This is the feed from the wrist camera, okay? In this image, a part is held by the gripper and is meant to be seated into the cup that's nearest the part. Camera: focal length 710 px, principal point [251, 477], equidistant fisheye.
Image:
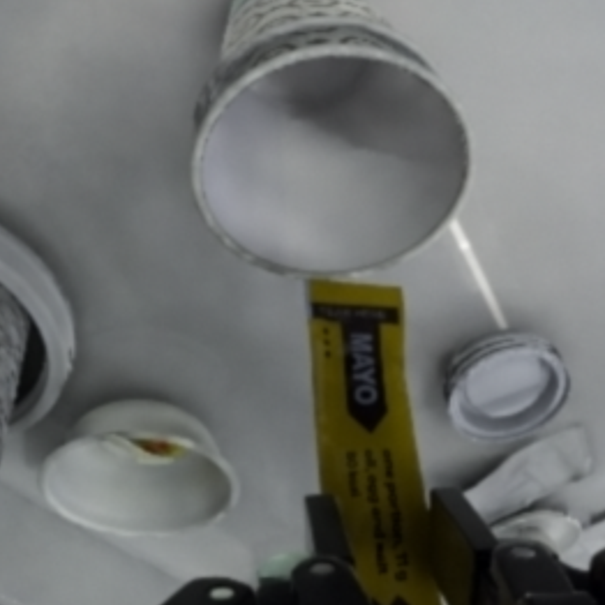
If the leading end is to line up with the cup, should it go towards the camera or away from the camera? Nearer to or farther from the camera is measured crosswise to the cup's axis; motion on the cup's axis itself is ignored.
Towards

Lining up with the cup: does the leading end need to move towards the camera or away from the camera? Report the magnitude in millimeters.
16.7 mm towards
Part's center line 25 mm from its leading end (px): [362, 352]
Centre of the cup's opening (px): [335, 175]

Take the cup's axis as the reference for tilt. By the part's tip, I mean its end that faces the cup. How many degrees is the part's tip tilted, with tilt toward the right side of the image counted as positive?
3°

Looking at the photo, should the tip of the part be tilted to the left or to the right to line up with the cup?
To the left.
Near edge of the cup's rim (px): [308, 58]
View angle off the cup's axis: 35°

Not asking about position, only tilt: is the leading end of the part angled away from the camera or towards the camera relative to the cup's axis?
Towards

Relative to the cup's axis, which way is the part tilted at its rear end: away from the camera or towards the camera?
Away
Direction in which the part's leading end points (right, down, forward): [-0.03, -0.92, 0.39]
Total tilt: 9°
